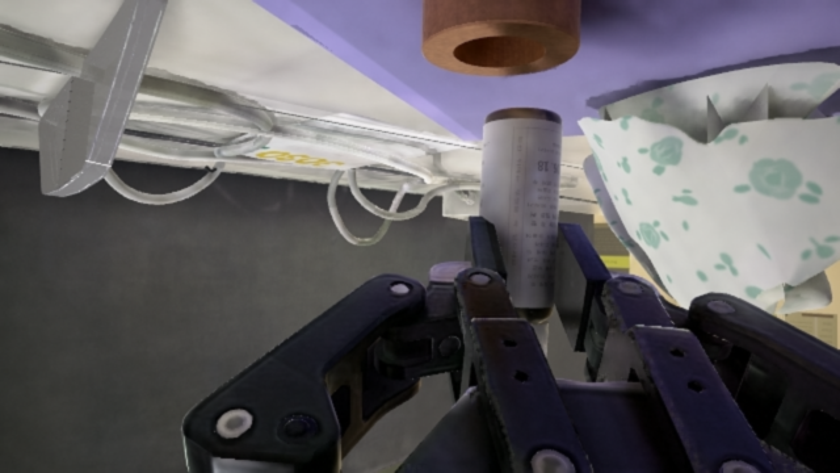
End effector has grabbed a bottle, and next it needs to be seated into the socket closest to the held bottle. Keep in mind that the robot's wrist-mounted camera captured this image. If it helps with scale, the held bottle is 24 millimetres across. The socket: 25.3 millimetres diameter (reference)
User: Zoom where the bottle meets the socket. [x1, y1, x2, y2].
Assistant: [260, 0, 700, 440]
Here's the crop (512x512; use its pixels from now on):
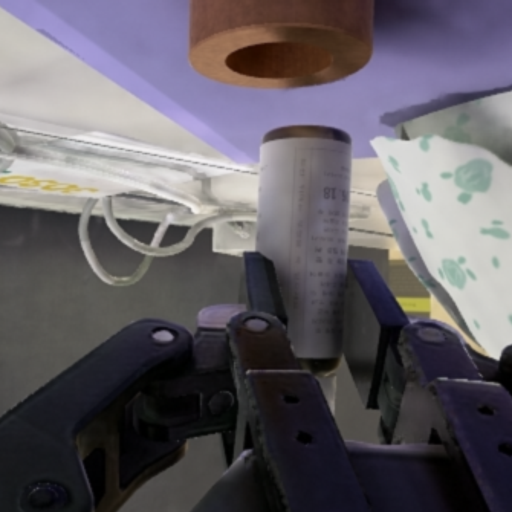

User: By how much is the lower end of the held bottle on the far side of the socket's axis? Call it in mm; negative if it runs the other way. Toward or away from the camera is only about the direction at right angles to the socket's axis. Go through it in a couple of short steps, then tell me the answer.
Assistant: Leading end at x=306, y=134, socket at x=278, y=61
Gap along the axis ≈ 12.8 mm
Pushed straight in, it lands at x=307, y=85
Its miss has a component of 24.9 px away from the camera
Scale that way ≈ 1.29 px/mm
Offset = 24.9 / 1.29 = 19.3 mm
Answer: +19.3

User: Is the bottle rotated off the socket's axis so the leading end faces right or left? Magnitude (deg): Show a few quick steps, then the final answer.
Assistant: Leading end at x=306, y=134
50 mm back along its center line: x=297, y=322
If it were straight, that would be at x=302, y=323
The difference has a component of 5.9 px left
At about 3.85 px/mm, that's 5.9 / 3.85 = 1.5 mm
Its back end leans asin(1.5 / 50) = 2° that way, so its leading end points right
Answer: 2° right
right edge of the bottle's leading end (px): x=352, y=134
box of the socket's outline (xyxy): [225, 41, 332, 78]
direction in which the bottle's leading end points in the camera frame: [0.05, -1.00, 0.01]
